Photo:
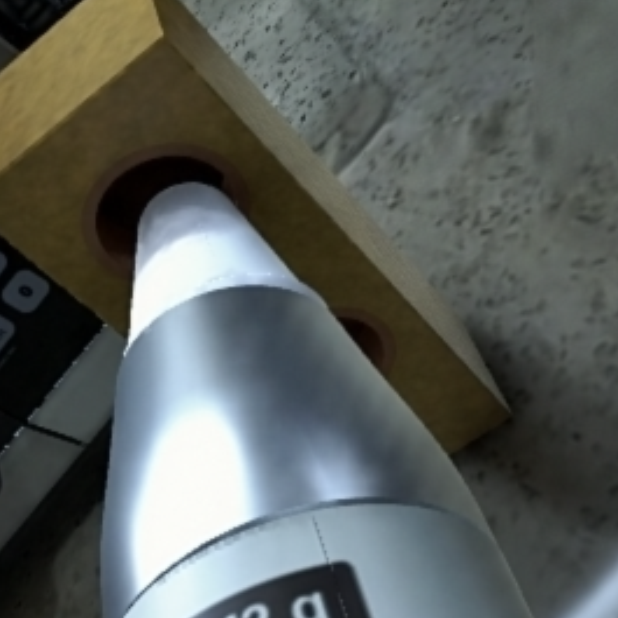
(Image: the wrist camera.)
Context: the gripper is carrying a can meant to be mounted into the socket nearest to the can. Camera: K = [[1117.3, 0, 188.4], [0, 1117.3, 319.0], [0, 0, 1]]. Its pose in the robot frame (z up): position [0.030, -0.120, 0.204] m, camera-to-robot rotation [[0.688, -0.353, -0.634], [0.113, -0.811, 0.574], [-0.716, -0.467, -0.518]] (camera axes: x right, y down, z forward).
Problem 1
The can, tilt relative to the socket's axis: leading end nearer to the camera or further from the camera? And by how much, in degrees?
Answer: 3.5° nearer

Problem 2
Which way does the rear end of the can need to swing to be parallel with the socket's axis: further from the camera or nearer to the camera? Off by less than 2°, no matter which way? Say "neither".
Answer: Nearer

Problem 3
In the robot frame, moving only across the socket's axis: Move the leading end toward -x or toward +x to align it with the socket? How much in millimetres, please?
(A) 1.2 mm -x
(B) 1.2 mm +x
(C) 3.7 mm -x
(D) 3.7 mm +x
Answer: C

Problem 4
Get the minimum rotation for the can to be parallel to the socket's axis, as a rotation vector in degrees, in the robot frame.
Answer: [-3, -1, 1]

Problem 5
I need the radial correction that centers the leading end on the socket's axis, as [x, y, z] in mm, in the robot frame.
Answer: [-3.7, -1.5, 0.3]

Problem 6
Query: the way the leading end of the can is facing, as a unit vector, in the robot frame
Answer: [-0.35, 0.93, 0.06]

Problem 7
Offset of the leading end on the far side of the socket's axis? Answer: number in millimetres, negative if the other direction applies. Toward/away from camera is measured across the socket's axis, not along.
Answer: -2.1

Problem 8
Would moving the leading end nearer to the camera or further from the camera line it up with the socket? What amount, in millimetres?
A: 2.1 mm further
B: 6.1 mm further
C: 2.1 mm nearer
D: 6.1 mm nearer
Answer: A

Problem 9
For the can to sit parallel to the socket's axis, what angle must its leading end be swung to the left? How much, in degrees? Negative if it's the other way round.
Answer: -1.0

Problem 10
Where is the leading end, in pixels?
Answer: (184, 214)

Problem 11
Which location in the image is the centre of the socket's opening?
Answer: (166, 217)

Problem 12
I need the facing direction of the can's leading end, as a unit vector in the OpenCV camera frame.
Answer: [-0.18, -0.66, 0.73]

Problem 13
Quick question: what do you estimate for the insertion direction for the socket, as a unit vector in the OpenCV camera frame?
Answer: [-0.15, -0.62, 0.77]

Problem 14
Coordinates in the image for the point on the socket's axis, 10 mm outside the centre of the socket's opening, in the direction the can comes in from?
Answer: (173, 246)

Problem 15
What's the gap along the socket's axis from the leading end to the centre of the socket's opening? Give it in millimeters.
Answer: 3.6 mm

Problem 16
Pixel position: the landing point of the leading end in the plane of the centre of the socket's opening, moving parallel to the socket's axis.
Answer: (181, 203)

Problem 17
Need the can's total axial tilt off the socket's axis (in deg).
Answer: 3.7
